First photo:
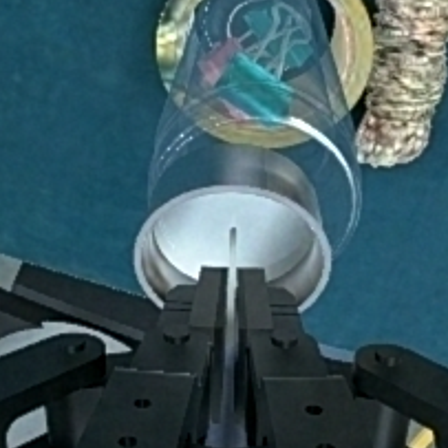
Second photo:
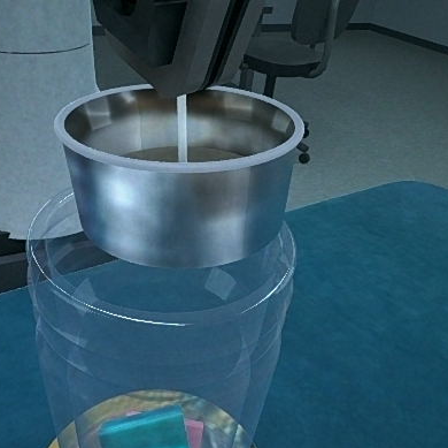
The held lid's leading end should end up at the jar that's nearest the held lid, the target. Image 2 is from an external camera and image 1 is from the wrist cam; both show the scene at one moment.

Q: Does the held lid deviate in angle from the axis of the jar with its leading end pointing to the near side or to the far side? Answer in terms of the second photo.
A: Near side
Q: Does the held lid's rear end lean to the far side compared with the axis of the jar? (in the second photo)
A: Yes
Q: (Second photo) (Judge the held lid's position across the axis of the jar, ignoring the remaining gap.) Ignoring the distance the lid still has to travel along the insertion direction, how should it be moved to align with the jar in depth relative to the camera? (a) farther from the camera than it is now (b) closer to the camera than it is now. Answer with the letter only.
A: b
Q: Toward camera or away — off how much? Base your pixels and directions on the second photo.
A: 4 mm away from the camera.
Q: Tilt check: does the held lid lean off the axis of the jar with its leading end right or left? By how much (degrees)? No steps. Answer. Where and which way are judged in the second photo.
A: 4° right
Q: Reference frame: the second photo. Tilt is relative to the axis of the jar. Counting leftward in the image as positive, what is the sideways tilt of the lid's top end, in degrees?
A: 4°
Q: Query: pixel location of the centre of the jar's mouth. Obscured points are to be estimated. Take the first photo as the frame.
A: [254, 208]
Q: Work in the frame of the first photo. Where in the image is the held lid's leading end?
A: [234, 214]
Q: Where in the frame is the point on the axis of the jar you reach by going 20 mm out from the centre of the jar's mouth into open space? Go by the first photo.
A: [253, 250]
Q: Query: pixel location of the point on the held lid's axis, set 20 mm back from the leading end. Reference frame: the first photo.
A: [232, 262]
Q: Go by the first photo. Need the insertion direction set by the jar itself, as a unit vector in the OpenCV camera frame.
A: [0.04, -0.55, 0.83]
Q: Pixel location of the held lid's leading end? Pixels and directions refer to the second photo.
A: [183, 209]
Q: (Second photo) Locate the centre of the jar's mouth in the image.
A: [167, 228]
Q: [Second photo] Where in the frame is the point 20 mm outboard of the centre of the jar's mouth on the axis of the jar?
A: [171, 146]
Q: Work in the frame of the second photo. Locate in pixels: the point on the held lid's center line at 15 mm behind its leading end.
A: [182, 148]
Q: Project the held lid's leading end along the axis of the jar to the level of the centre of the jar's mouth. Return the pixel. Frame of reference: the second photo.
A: [182, 219]
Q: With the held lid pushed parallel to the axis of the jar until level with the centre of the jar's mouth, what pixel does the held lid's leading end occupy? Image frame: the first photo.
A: [234, 208]
